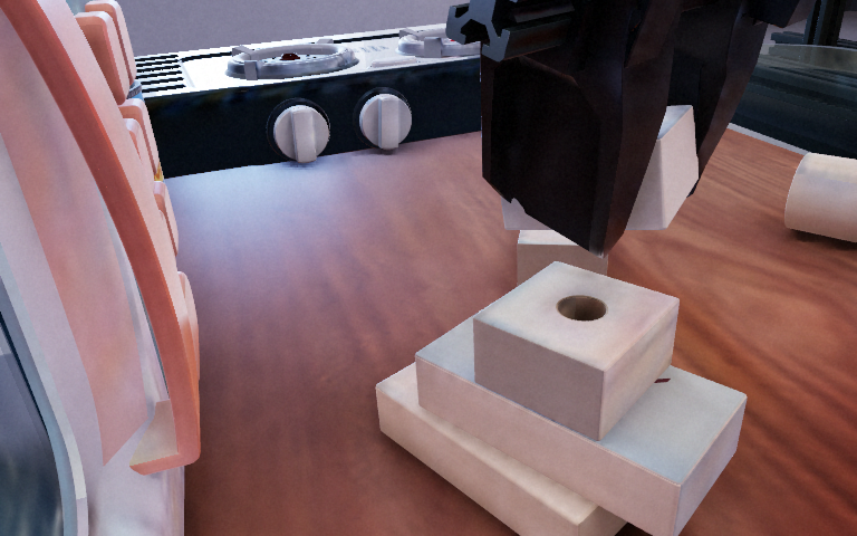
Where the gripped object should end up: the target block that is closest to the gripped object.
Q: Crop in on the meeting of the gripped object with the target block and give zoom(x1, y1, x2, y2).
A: zoom(360, 80, 760, 480)
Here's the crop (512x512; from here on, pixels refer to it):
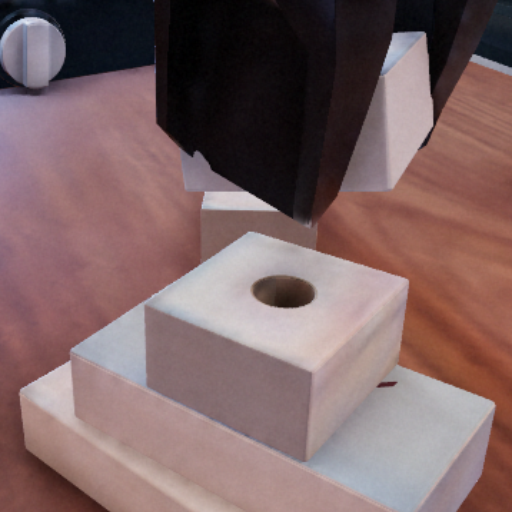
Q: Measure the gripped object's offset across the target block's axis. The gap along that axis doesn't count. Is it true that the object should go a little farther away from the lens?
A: No
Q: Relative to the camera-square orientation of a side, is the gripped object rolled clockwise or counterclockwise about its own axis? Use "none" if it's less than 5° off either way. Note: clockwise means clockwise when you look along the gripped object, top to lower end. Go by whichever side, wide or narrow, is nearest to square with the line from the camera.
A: Clockwise
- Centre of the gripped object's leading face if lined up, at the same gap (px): (283, 181)
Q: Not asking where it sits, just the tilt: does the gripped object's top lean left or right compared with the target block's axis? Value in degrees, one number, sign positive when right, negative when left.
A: -9
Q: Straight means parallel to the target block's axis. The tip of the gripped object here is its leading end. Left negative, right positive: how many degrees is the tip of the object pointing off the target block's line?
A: 9°
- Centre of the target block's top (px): (277, 290)
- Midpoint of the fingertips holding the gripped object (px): (285, 148)
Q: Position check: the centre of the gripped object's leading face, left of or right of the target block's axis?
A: Right
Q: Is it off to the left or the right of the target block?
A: right
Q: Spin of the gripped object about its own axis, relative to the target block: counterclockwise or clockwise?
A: Counterclockwise
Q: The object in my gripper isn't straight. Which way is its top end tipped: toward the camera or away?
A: Away from the camera.
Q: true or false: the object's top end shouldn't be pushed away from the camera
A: true
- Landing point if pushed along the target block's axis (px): (305, 263)
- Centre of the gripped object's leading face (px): (313, 158)
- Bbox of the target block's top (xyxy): [141, 229, 412, 372]
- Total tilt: 10°
